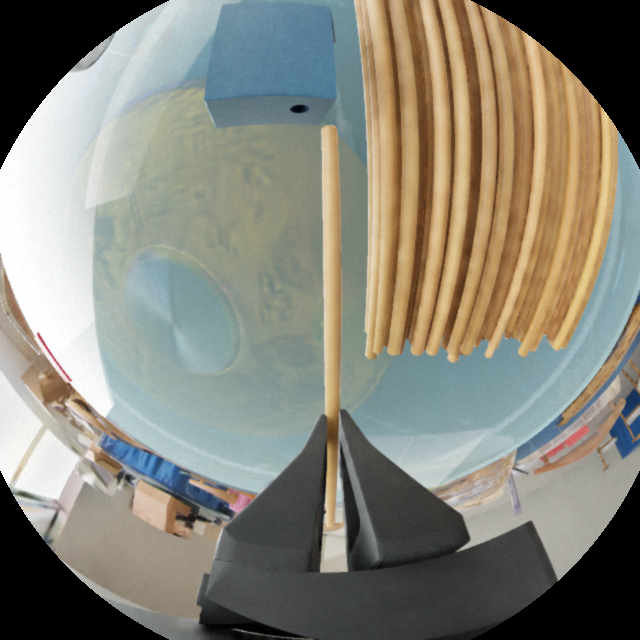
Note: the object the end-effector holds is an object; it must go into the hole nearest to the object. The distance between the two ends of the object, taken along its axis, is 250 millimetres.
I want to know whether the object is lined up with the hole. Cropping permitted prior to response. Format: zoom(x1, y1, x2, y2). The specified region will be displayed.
zoom(250, 70, 370, 190)
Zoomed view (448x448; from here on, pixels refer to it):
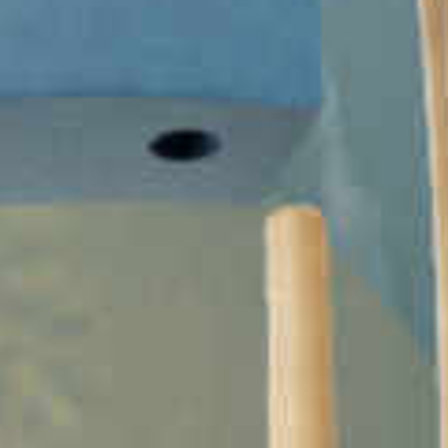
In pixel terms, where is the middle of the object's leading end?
(296, 213)
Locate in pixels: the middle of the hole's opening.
(185, 145)
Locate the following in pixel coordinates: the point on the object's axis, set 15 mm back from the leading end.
(300, 359)
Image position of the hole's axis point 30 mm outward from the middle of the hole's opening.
(190, 434)
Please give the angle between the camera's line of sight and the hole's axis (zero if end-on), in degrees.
61
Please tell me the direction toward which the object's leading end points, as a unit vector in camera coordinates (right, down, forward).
[-0.02, -0.93, -0.36]
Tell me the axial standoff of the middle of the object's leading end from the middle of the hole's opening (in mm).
8.3
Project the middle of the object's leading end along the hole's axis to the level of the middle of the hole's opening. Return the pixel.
(293, 140)
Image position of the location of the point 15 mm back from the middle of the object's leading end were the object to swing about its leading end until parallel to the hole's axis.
(300, 359)
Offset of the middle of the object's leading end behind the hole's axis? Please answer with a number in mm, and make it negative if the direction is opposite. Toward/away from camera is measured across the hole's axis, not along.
-0.6
